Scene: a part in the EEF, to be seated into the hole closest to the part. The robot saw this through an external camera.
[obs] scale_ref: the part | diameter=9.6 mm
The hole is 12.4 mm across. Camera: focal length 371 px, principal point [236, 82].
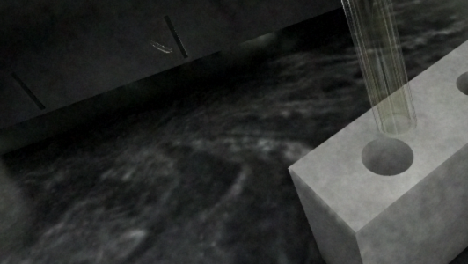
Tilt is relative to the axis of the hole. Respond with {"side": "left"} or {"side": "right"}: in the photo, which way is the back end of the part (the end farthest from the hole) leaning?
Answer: {"side": "left"}

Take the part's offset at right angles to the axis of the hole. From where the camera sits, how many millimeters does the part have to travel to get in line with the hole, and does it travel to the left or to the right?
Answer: 3.3 mm, to the left

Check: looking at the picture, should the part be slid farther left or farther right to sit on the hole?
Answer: Farther left

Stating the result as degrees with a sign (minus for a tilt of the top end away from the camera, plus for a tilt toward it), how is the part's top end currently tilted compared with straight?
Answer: -5°

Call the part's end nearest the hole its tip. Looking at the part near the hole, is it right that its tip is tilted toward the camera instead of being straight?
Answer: Yes

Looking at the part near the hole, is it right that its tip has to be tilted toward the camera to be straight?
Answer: No

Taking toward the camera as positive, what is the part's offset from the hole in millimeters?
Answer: -7.1 mm

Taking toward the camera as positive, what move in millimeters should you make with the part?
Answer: 7.1 mm

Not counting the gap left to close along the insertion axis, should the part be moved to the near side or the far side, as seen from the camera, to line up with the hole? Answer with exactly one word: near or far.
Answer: near
